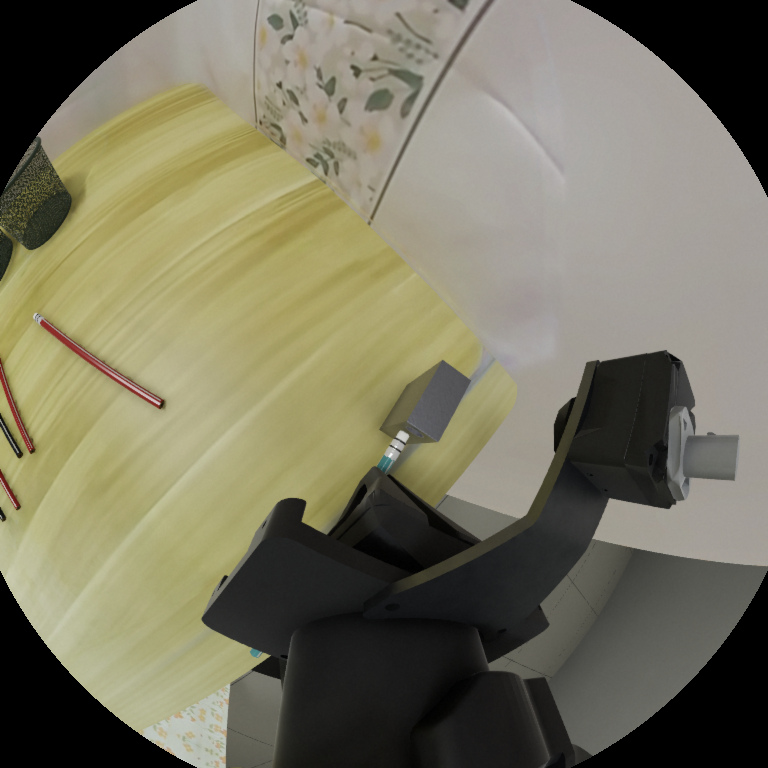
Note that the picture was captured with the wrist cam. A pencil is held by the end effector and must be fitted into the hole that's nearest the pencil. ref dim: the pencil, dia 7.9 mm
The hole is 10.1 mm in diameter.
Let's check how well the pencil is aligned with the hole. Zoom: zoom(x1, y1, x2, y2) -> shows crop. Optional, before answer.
zoom(340, 380, 440, 480)
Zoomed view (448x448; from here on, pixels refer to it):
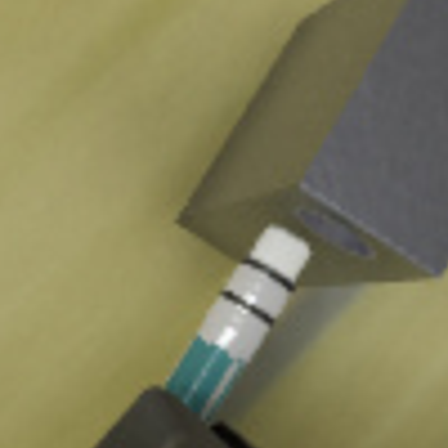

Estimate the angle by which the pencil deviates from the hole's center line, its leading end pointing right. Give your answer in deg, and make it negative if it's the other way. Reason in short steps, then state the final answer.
Leading end at (290, 237)
20 mm back along its center line: (209, 368)
If it were straight, that would be at (211, 368)
The difference has a component of 1.5 px left
At about 7.85 px/mm, that's 1.5 / 7.85 = 0.2 mm
Its back end leans asin(0.2 / 20) = 1° that way, so its leading end points right
Final answer: 1

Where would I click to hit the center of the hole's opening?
(335, 233)

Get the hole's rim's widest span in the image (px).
79 px

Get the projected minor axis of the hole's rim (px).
17 px

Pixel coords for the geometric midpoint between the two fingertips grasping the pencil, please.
(162, 442)

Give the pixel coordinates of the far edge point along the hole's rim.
(330, 240)

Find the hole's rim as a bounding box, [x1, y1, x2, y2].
[300, 212, 369, 253]

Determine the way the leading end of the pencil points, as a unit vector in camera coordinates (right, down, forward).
[0.53, -0.81, 0.26]

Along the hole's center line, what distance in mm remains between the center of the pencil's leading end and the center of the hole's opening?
3.0 mm

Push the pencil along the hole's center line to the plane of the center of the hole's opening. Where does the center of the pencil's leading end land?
(302, 217)
